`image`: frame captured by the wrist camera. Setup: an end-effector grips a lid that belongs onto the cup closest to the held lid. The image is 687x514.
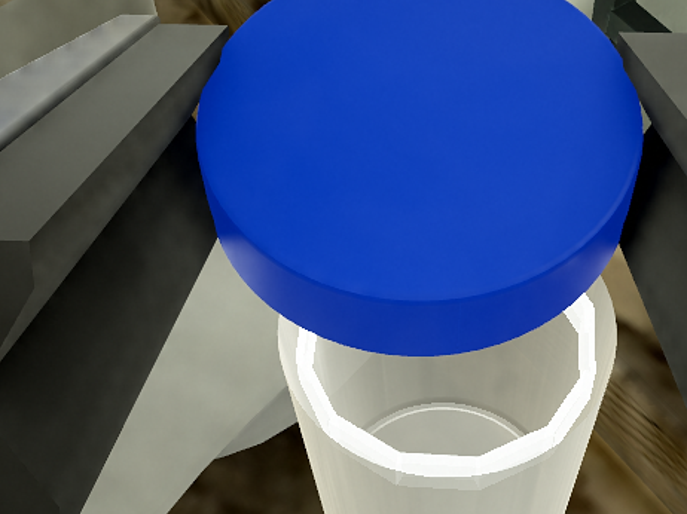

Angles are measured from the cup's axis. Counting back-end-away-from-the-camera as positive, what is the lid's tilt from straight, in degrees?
-3 degrees
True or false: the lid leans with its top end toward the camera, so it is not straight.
True
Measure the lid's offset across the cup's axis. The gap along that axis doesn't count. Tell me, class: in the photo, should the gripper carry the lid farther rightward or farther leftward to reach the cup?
It should carry it farther rightward.
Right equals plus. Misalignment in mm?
-3.4 mm
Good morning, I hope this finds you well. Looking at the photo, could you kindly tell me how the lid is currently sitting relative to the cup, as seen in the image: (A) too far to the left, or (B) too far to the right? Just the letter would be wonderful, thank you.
A
